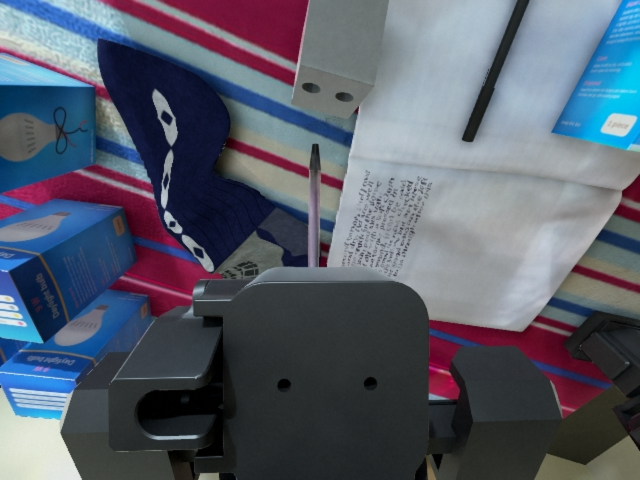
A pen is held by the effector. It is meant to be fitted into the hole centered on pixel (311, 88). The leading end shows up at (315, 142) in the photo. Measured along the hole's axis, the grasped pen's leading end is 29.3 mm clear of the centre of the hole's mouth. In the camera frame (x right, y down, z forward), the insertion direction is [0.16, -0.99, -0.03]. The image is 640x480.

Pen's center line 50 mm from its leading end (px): (314, 221)
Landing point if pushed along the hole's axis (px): (323, 95)
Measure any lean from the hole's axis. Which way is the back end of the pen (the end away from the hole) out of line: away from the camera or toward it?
Away from the camera
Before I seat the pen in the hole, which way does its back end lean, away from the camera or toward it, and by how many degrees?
Away from the camera, by 9 degrees.
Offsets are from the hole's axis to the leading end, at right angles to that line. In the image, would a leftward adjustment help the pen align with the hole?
Yes
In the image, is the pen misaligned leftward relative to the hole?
No
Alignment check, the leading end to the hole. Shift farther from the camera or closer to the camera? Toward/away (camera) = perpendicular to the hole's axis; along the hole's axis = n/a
Closer
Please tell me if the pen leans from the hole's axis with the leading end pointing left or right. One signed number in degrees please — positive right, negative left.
-9
